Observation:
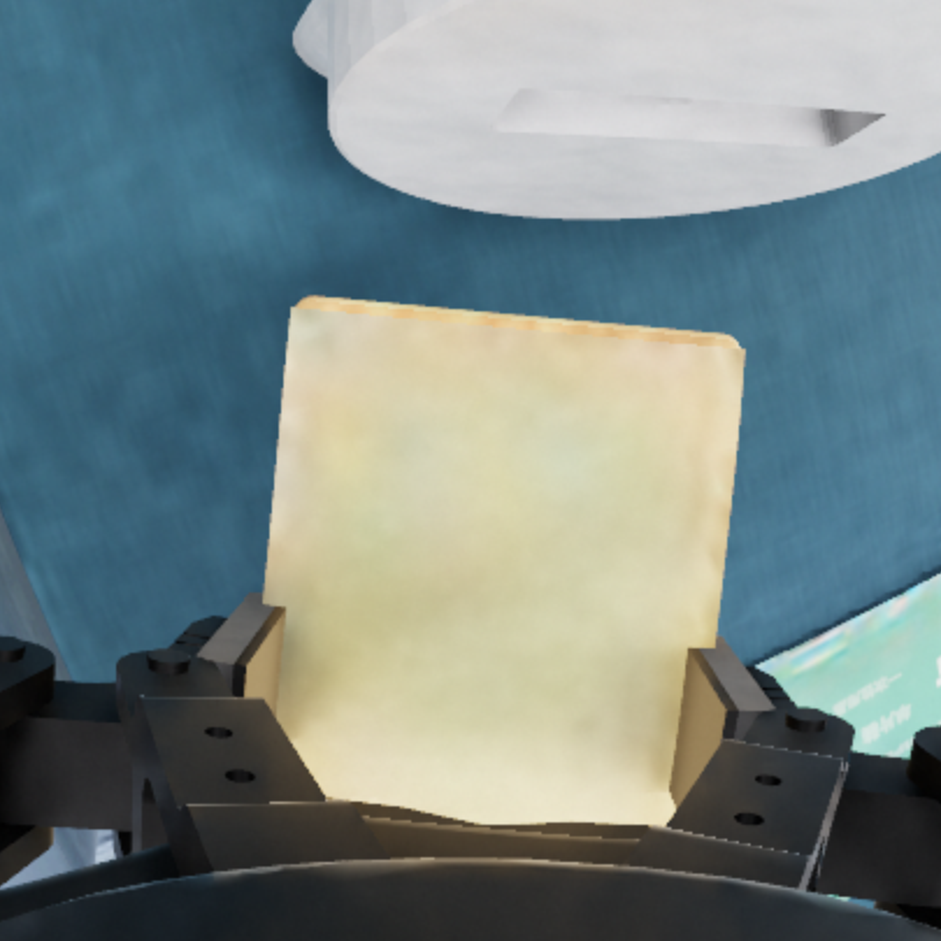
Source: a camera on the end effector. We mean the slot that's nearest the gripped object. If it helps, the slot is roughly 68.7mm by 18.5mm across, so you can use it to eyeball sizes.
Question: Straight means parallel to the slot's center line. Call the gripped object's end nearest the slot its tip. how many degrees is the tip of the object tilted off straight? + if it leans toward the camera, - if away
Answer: +5.6°
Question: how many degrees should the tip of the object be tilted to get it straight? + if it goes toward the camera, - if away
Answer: -5.6°
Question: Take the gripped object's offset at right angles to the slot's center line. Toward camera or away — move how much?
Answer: 11.8 mm away from the camera.
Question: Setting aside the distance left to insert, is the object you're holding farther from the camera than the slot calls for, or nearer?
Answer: Nearer
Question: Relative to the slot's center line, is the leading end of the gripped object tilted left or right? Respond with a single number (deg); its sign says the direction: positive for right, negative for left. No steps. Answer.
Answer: 9.9
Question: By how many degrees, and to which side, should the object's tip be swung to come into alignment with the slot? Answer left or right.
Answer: 9.9 degrees, left
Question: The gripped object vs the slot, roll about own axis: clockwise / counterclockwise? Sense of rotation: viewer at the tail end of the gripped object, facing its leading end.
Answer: counterclockwise
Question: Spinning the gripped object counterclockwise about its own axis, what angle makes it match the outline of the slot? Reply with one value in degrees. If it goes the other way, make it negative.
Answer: -15.6
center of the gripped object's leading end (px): [520, 313]
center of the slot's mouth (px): [695, 120]
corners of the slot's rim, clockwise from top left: [519, 88], [887, 113], [832, 148], [487, 131]
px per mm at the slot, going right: 5.8
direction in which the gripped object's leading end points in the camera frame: [0.10, -0.99, 0.12]
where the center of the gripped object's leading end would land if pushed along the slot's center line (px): [506, 114]
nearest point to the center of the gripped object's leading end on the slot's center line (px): [717, 309]
